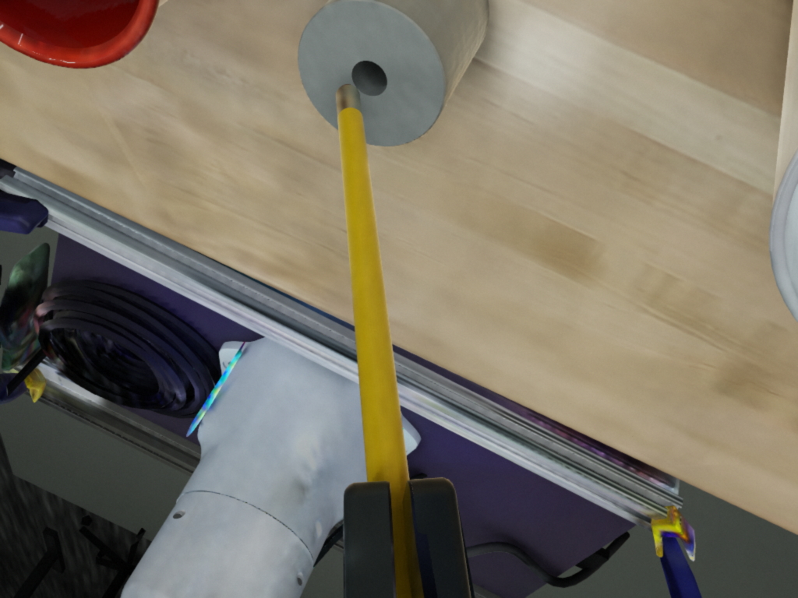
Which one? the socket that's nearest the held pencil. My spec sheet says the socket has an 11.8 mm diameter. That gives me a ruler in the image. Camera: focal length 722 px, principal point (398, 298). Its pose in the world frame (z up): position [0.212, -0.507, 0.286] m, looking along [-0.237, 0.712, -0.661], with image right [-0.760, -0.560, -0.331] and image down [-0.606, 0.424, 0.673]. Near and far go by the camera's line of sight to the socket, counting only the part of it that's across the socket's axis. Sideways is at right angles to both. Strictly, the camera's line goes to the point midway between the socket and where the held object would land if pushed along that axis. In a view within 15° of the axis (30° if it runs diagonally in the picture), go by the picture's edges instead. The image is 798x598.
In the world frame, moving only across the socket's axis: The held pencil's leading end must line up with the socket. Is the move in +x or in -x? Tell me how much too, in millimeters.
-x, 2.7 mm

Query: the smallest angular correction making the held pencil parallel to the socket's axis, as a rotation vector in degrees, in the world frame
[-15, 20, 0]

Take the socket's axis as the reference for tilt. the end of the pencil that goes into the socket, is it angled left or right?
left

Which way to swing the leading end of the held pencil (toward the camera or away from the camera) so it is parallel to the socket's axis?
Toward

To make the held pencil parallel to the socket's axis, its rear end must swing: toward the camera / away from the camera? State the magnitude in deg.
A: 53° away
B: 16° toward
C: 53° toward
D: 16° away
D

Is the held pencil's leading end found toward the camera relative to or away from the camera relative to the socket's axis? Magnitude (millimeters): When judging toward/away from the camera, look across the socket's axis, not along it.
Toward, 0.6 mm

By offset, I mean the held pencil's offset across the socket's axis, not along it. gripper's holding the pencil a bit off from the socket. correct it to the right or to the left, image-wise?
to the right

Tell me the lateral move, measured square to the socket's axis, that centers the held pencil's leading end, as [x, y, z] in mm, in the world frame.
[-2.7, 0.5, 0.0]

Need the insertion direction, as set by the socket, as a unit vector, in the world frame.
[0.00, 0.00, -1.00]

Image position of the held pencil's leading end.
(347, 92)

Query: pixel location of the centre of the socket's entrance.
(369, 78)

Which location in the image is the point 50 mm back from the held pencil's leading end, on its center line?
(358, 193)

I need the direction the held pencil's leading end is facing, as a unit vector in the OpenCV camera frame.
[-0.10, -0.70, 0.70]

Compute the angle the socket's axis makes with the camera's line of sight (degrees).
35°

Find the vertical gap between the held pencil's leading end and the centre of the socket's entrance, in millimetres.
13.2 mm

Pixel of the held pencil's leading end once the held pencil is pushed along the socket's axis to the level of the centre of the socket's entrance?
(363, 71)
